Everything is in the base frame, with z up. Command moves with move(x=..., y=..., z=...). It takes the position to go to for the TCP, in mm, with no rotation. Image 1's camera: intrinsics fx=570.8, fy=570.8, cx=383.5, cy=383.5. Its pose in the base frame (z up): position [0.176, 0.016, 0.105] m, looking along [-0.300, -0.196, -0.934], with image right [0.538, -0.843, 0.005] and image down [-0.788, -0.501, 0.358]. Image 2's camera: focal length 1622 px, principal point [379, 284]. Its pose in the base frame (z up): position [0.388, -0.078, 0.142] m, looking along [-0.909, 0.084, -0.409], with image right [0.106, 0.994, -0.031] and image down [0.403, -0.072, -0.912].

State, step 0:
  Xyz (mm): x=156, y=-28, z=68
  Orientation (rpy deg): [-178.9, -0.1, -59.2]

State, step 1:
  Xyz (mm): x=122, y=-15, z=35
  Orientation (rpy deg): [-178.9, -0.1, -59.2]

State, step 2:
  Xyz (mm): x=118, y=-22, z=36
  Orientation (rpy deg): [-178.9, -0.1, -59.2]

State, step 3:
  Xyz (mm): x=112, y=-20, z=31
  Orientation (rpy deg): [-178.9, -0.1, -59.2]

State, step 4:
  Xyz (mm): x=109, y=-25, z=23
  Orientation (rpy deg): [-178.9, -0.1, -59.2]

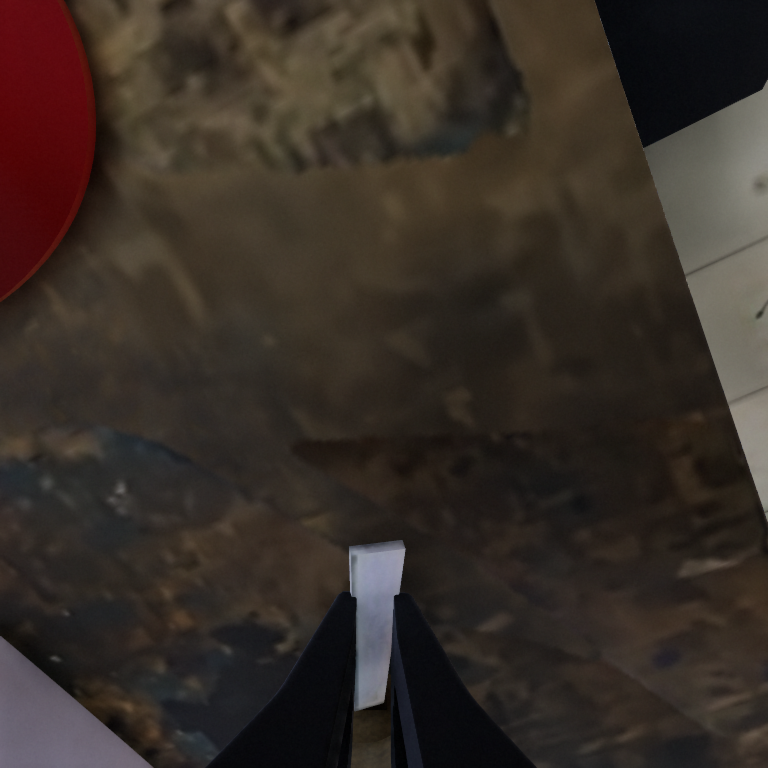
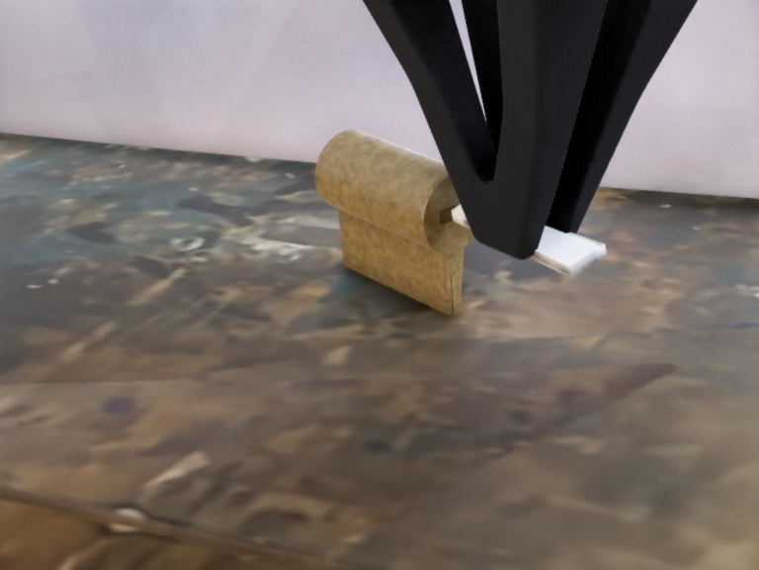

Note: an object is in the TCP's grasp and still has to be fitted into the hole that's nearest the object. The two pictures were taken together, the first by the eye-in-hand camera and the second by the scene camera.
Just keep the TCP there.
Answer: move(x=109, y=-25, z=23)
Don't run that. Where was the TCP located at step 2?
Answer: x=118, y=-22, z=36
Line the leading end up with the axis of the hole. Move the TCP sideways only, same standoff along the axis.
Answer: move(x=109, y=-25, z=21)
